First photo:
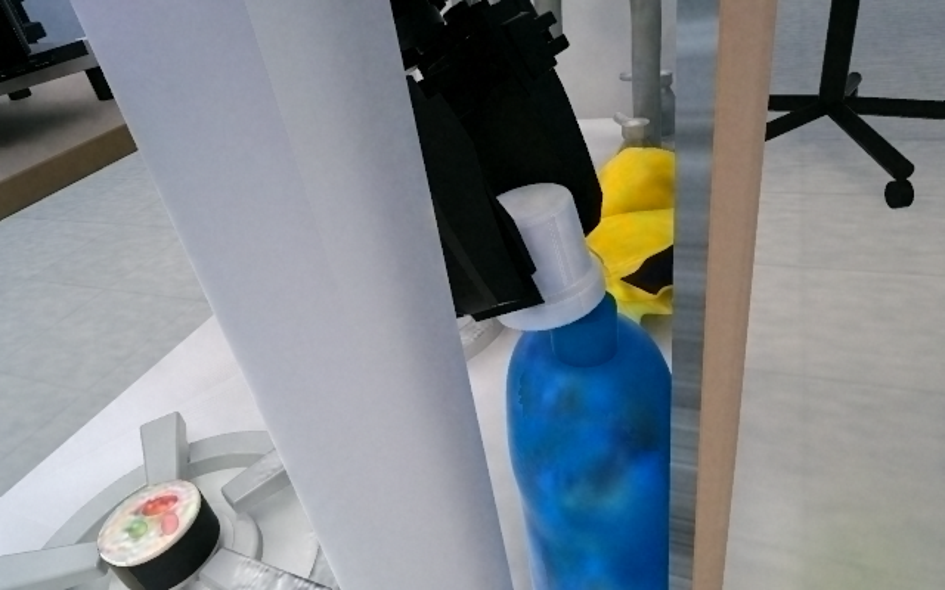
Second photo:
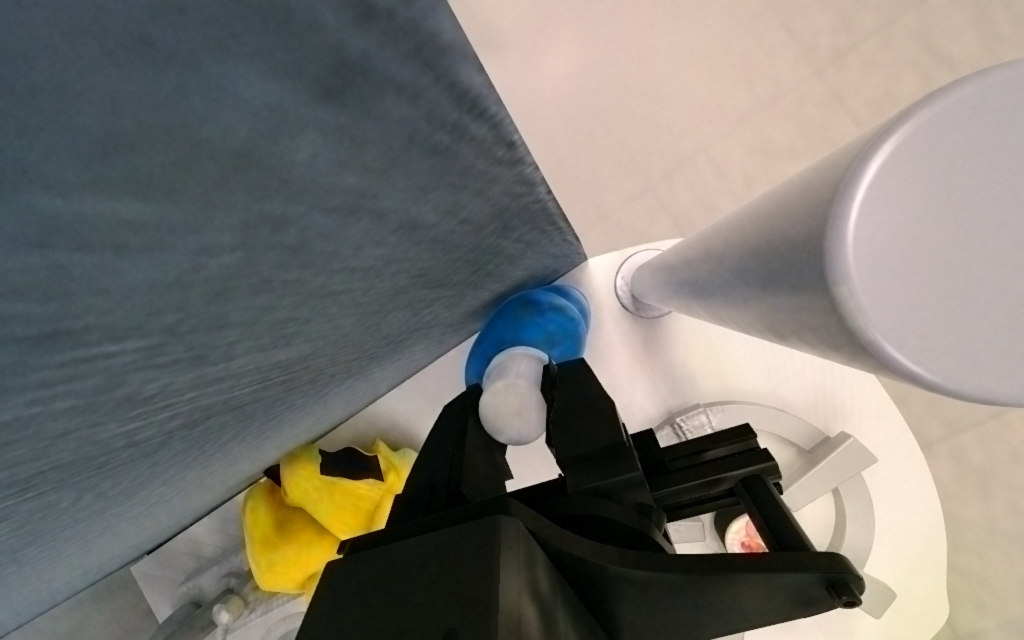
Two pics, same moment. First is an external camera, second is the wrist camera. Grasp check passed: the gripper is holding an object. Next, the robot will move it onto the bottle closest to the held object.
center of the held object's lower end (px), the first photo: (549, 297)
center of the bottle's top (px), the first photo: (581, 303)
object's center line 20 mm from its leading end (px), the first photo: (526, 218)
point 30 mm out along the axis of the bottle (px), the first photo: (571, 181)
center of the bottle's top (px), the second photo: (507, 370)
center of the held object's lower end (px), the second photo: (523, 382)
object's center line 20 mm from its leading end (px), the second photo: (515, 408)
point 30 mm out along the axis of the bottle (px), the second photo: (481, 392)
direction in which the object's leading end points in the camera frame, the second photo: [0.14, -0.19, 0.97]
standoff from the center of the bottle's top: 3 mm
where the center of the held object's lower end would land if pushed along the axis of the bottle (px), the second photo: (525, 380)
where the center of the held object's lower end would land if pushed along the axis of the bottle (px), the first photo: (550, 309)
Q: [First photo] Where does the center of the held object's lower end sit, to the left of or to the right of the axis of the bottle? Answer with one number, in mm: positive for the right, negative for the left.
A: -7
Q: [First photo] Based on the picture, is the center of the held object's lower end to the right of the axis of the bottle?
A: no
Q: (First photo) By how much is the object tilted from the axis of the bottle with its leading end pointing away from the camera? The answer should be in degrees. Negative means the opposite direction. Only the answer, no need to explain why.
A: -3
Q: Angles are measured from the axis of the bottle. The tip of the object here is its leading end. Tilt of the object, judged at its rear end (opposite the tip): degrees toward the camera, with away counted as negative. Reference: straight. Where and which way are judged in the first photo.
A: -3°
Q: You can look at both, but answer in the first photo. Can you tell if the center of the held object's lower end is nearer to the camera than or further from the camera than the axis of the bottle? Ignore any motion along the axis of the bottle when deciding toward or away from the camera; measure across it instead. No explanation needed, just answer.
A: nearer
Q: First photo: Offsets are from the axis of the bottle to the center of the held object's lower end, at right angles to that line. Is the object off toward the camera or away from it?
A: toward
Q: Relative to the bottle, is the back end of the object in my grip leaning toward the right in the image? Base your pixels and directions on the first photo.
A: No
